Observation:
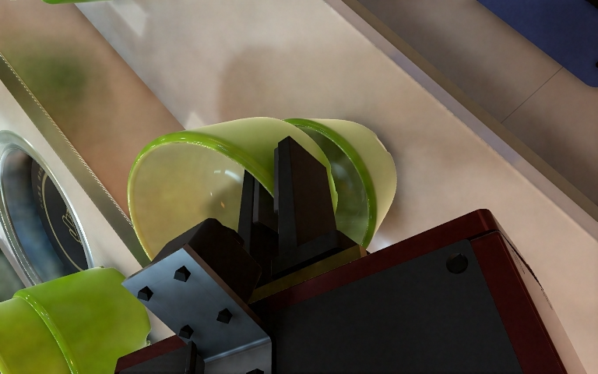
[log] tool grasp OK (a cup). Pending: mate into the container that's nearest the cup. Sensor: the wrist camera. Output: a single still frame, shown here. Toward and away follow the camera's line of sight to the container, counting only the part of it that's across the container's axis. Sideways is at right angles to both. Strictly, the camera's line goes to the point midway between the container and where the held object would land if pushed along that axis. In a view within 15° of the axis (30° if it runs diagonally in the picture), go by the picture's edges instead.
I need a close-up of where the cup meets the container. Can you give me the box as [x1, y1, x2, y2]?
[130, 0, 480, 350]
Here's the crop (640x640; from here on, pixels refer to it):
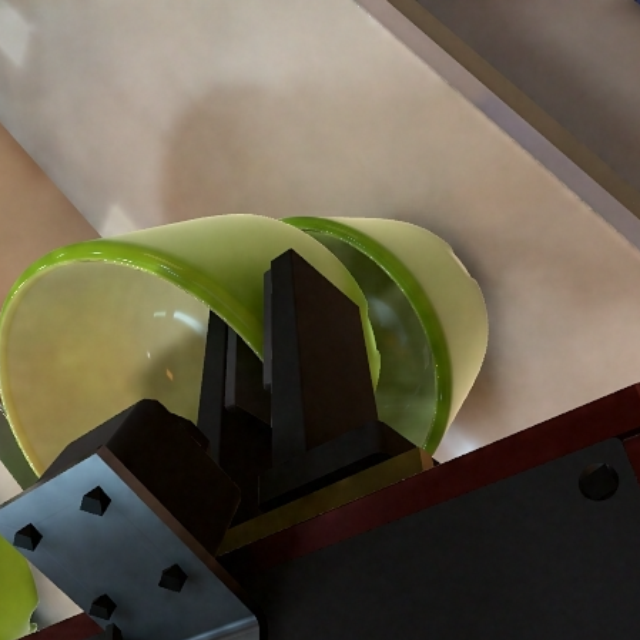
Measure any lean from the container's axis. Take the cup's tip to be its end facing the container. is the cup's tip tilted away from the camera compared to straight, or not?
yes
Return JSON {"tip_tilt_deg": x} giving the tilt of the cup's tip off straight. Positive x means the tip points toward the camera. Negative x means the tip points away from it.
{"tip_tilt_deg": -4}
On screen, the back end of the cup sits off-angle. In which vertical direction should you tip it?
Up
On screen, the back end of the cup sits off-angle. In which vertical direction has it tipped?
Down
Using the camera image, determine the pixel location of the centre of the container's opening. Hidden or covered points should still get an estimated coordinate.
(306, 367)
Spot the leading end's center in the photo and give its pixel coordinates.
(262, 336)
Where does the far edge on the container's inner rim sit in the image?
(222, 407)
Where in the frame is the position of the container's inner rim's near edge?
(417, 315)
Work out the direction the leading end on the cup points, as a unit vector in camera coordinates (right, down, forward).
[0.42, -0.42, 0.81]
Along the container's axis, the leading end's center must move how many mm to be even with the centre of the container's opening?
13 mm
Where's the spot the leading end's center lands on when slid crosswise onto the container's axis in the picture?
(286, 379)
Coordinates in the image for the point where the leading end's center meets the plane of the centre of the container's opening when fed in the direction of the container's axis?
(283, 327)
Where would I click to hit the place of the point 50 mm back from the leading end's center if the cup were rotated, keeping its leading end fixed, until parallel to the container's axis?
(160, 383)
